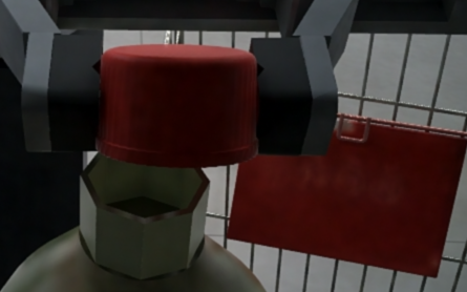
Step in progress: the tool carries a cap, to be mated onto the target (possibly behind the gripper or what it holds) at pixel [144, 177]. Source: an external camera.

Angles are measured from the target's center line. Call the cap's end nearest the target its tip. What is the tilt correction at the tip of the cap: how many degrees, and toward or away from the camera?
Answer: 26° away from the camera
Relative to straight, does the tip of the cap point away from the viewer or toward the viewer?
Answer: toward
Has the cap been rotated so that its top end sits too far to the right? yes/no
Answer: no
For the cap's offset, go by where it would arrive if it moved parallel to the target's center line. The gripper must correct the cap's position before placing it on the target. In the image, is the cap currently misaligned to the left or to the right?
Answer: To the right
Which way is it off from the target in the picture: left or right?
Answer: Right
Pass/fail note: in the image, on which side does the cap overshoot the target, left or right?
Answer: Right
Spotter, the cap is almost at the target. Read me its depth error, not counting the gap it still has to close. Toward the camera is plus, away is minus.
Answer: -0.7 mm
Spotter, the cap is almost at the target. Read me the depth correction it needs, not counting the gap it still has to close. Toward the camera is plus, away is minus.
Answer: +0.7 mm
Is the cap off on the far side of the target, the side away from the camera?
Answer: Yes
